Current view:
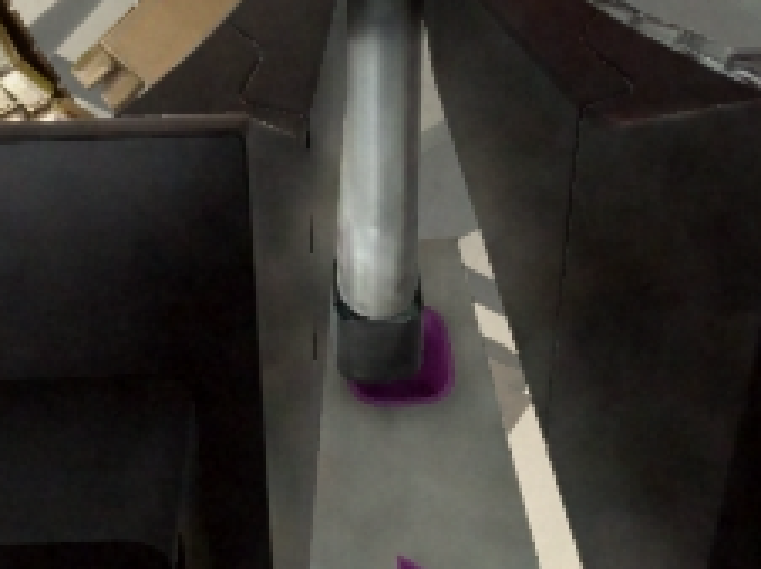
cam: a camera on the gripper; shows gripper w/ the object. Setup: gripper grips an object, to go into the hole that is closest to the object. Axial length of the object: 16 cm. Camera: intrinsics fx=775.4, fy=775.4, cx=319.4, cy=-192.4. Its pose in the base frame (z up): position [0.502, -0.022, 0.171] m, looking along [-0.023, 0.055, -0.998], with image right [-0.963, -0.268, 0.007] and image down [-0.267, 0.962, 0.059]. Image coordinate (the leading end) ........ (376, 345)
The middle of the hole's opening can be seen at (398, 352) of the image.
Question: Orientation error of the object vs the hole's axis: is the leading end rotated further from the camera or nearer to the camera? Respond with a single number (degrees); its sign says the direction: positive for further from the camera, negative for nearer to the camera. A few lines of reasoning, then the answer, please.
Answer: Leading end at (376, 345)
50 mm back along its center line: (377, 102)
If it were straight, that would be at (370, 105)
The difference has a component of 2.9 px further from the camera
At about 4.79 px/mm, that's 2.9 / 4.79 = 0.6 mm
Its tail end leans asin(0.6 / 50) = 1° that way, so its leading end points nearer to the camera
=> -1

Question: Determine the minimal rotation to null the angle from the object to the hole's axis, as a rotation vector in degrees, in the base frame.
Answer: [-1, 0, 1]

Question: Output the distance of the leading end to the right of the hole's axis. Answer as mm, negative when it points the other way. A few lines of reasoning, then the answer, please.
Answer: Leading end at (376, 345), hole at (398, 352)
Gap along the axis ≈ 1.8 mm
Pushed straight in, it lands at (376, 352)
Its miss has a component of 21.3 px to the left
Scale that way ≈ 5.94 px/mm
Offset = 21.3 / 5.94 = 3.6 mm
=> -3.6

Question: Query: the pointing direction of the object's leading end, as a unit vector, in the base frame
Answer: [-0.28, 0.92, -0.28]

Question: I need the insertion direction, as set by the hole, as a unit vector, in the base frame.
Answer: [-0.30, 0.91, -0.29]

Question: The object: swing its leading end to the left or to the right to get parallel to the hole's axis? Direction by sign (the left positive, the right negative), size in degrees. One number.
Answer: -1

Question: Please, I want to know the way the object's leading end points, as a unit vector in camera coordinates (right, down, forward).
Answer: [0.02, 0.94, 0.33]

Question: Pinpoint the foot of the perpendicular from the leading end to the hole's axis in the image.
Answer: (397, 344)

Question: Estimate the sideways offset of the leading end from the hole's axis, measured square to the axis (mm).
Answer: 3.6 mm
